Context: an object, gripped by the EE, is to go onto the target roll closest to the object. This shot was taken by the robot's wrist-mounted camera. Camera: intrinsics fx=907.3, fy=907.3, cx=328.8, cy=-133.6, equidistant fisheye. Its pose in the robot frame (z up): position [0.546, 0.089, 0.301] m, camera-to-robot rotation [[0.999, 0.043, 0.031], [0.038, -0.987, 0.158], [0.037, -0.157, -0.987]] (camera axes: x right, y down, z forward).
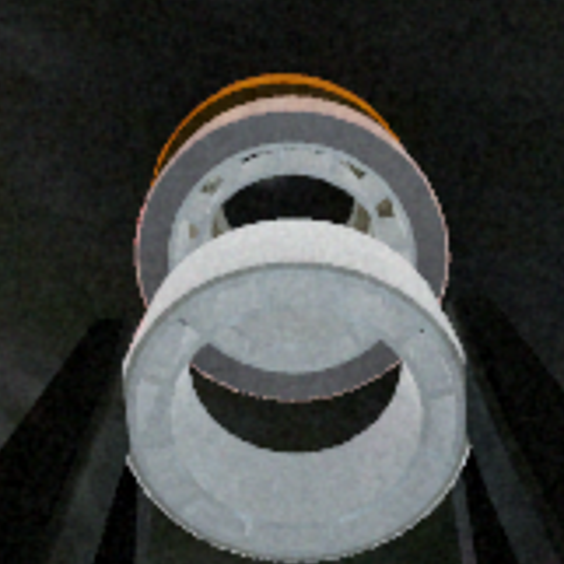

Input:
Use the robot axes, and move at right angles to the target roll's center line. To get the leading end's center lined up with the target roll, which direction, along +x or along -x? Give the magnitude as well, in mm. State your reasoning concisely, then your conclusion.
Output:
Move right ≈ -0.4 mm, along [1.00, 0.03, 0.00]
Move to the far side ≈ -7.2 mm, along [0.03, -1.00, 0.00]
x: -0.4 × 1.0 + -7.2 × 0.03 = -0.6 mm
Answer: -x, 0.6 mm
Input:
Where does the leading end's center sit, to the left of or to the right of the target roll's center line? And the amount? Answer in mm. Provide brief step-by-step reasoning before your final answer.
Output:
Leading end at [295, 363], target roll at [292, 261]
Gap along the axis ≈ 20.4 mm
Pushed straight on, it lands at [295, 309]
Its miss has a component of 3.1 px right
Scale that way ≈ 7.2 px/mm
Offset = 3.1 / 7.2 = 0.4 mm
Answer: Right, 0.4 mm
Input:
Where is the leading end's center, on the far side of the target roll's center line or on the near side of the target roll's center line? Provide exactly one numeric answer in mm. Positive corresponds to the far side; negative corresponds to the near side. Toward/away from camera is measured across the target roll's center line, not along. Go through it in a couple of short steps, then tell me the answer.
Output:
Leading end at [295, 363], target roll at [292, 261]
Gap along the axis ≈ 20.4 mm
Pushed straight on, it lands at [295, 309]
Its miss has a component of 47.9 px to the far side
Scale that way ≈ 6.63 px/mm
Offset = 47.9 / 6.63 = 7.2 mm
Answer: 7.2
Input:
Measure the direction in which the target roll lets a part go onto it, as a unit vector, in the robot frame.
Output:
[0.00, 0.00, -1.00]
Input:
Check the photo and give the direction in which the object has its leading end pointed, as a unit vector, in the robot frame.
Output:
[0.00, 0.00, -1.00]
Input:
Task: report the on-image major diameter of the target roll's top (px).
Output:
315 px
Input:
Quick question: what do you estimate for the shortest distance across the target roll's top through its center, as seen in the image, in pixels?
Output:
292 px
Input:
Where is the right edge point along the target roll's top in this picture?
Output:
[450, 259]
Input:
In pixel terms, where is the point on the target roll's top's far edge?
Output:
[291, 403]
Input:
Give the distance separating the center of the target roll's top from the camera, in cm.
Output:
13.0 cm
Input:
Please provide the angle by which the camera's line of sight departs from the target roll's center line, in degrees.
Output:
16°
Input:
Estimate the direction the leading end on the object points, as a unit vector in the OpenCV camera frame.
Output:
[-0.04, 0.16, 0.99]
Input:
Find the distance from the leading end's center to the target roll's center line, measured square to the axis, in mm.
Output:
7.2 mm
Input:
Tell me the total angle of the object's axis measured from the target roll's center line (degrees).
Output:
0°
